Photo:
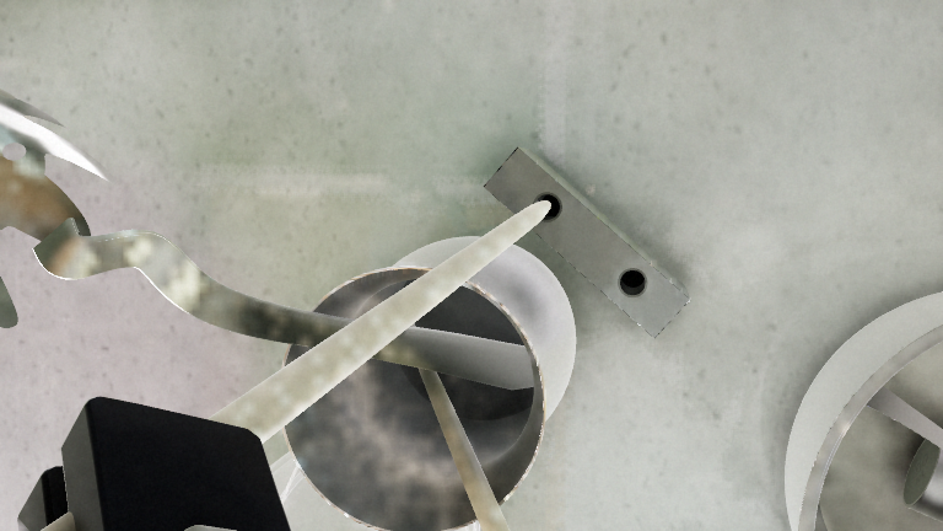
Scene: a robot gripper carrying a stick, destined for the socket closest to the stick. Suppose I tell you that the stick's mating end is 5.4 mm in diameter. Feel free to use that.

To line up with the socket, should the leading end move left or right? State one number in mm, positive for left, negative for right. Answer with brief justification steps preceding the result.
Leading end at (547, 204), socket at (547, 207)
Gap along the axis ≈ 111.6 mm
Pushed straight in, it lands at (570, 196)
Its miss has a component of 23.2 px right
Scale that way ≈ 2.62 px/mm
Offset = 23.2 / 2.62 = 8.9 mm
Final answer: 8.9

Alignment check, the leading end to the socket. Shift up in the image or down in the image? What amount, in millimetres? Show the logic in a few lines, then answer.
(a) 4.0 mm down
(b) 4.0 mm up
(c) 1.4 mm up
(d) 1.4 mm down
Leading end at (547, 204), socket at (547, 207)
Gap along the axis ≈ 111.6 mm
Pushed straight in, it lands at (570, 196)
Its miss has a component of 10.6 px up in the image
Scale that way ≈ 2.63 px/mm
Offset = 10.6 / 2.63 = 4.0 mm
Final answer: a

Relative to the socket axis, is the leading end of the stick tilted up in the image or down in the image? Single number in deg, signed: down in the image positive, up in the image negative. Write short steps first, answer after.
Leading end at (547, 204)
50 mm back along its center line: (502, 237)
If it were straight, that would be at (530, 210)
The difference has a component of 26.8 px down in the image
At about 4.15 px/mm, that's 26.8 / 4.15 = 6.5 mm
Its tail end leans asin(6.5 / 50) = 7° that way, so its leading end points up in the image
Final answer: -7

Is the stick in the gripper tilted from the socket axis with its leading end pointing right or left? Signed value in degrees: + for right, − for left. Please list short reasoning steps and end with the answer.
Leading end at (547, 204)
50 mm back along its center line: (502, 237)
If it were straight, that would be at (530, 210)
The difference has a component of 27.7 px left
At about 4.12 px/mm, that's 27.7 / 4.12 = 6.7 mm
Its tail end leans asin(6.7 / 50) = 8° that way, so its leading end points right
Final answer: 8
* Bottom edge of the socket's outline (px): (547, 219)
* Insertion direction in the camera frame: [0.15, -0.08, 0.99]
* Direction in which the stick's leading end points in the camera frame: [0.28, -0.21, 0.94]
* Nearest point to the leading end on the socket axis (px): (515, 218)
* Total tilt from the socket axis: 11°
